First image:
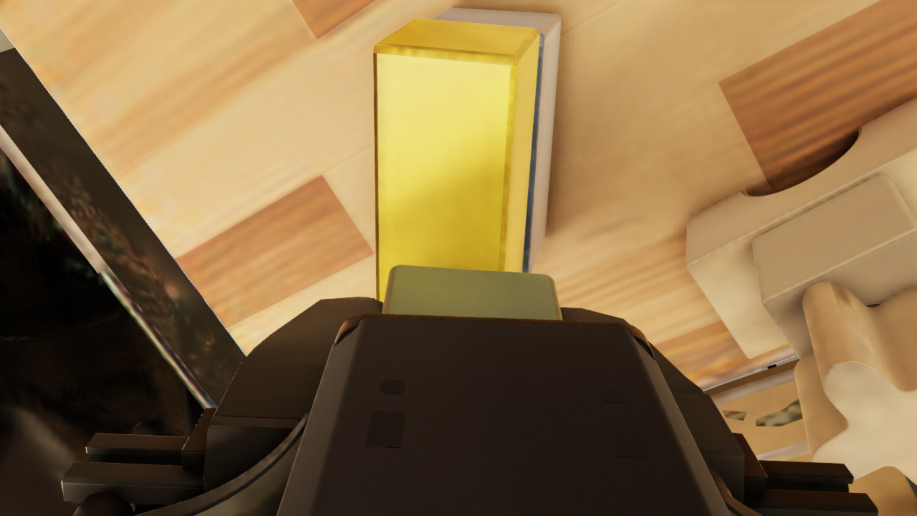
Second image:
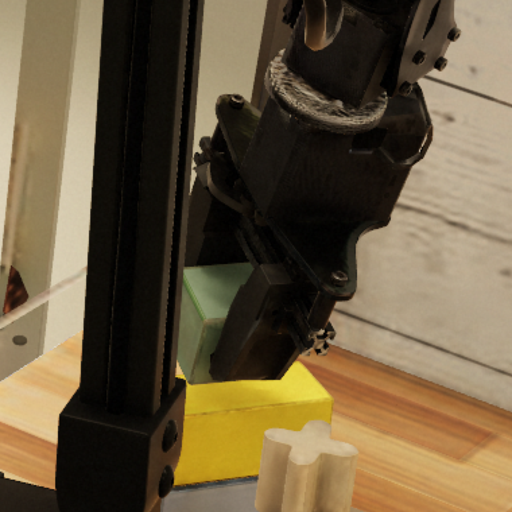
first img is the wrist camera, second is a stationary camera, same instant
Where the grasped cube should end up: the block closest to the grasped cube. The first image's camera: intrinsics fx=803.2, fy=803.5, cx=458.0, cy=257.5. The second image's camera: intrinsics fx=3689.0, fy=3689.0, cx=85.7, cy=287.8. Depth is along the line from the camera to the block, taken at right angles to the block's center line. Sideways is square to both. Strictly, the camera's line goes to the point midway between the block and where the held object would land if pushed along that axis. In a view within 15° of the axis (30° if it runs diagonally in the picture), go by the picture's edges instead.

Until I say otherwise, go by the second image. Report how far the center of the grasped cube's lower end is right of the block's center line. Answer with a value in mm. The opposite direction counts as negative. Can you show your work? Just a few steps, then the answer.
Leading end at x=214, y=355, block at x=239, y=387
Gap along the axis ≈ 21.3 mm
Pushed straight on, it lands at x=207, y=409
Its miss has a component of 28.9 px left
Scale that way ≈ 2.92 px/mm
Offset = 28.9 / 2.92 = 9.9 mm
Final answer: -9.9
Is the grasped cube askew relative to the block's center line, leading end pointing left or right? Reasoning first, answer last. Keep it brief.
Leading end at x=214, y=355
20 mm back along its center line: x=226, y=311
If it were straight, that would be at x=220, y=302
The difference has a component of 6.3 px right
At about 2.99 px/mm, that's 6.3 / 2.99 = 2.1 mm
Its back end leans asin(2.1 / 20) = 6° that way, so its leading end points left
Final answer: left
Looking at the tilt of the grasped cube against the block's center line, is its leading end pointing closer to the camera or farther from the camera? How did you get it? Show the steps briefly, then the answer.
If it were straight, the grasped cube would be seen about 62° from end-on
It's seen about 49° from end-on
Its back end leans 62 - 49 = 13° closer to the camera, so its leading end points farther from the camera
Final answer: farther
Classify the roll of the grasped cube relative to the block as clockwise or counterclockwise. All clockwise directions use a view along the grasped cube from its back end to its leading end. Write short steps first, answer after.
Across its leading end, its midline runs from x=174, y=358 to x=254, y=351
Matched to the block, that would run from x=175, y=359 to x=253, y=350
So it's rolled about 2° clockwise
Final answer: clockwise
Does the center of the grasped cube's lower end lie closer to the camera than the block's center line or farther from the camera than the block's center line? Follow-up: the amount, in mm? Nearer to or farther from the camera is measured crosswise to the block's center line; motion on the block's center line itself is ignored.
closer, 18.4 mm
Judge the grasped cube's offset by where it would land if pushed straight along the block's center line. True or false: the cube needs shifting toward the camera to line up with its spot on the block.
False
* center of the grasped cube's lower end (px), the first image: x=466, y=335
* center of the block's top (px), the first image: x=438, y=199
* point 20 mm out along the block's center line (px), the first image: x=409, y=240
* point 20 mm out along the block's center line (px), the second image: x=246, y=336
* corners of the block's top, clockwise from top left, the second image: x=143, y=377, x=300, y=359, x=335, y=398, x=176, y=417
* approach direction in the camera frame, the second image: [-0.09, 0.88, 0.46]
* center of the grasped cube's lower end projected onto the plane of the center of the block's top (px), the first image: x=490, y=283
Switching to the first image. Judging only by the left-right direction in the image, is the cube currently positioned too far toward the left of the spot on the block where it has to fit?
No
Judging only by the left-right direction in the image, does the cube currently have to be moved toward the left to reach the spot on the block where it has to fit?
Yes
